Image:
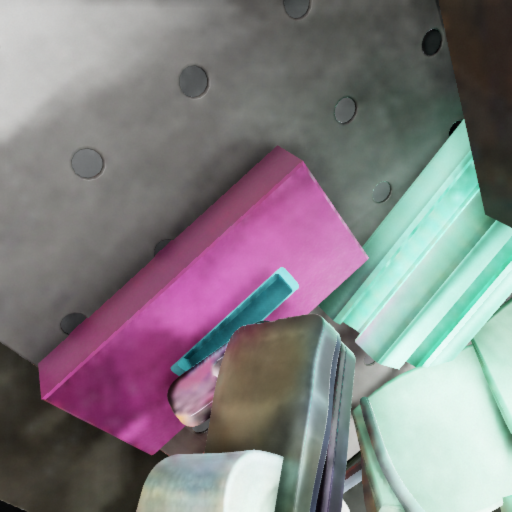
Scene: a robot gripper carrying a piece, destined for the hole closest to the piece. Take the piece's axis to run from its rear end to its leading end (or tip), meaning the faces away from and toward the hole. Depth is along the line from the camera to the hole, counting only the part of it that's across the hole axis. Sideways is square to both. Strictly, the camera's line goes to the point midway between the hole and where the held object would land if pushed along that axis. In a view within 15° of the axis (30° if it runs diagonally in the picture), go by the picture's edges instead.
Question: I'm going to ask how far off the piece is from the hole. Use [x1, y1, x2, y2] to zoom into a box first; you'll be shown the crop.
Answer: [50, 210, 340, 500]
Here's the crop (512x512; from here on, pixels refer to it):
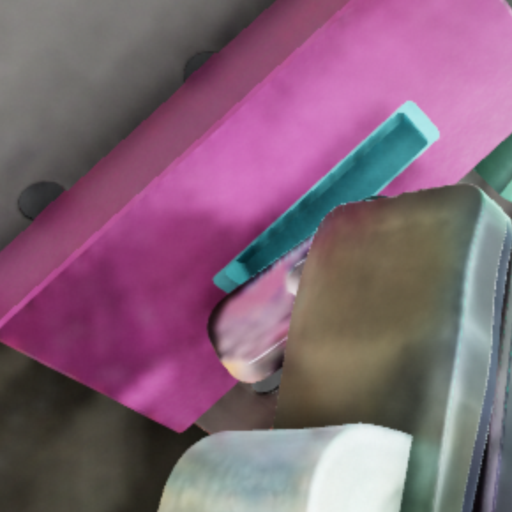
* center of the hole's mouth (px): [328, 206]
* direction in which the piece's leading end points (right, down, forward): [-0.44, -0.40, 0.81]
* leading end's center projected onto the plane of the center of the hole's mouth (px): [285, 236]
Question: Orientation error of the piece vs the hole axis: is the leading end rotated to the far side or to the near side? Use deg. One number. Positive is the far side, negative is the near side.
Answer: 2
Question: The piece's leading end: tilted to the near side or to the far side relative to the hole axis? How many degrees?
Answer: far side, 2 degrees
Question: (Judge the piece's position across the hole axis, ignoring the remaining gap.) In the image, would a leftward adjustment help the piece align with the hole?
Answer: No
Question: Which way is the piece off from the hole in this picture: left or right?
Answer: left
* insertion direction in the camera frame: [-0.41, -0.45, 0.79]
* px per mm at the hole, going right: 7.9
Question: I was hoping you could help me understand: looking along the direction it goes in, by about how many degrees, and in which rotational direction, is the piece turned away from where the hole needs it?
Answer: 12° clockwise
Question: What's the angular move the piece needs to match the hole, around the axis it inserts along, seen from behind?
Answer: 12 degrees counterclockwise
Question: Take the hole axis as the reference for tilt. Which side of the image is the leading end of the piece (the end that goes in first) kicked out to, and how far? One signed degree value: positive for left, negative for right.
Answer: 3°
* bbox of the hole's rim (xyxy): [222, 109, 430, 298]
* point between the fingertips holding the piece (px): [430, 219]
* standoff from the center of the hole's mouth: 4 mm
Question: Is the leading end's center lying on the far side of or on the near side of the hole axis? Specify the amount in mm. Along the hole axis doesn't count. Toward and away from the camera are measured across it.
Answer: 0 mm
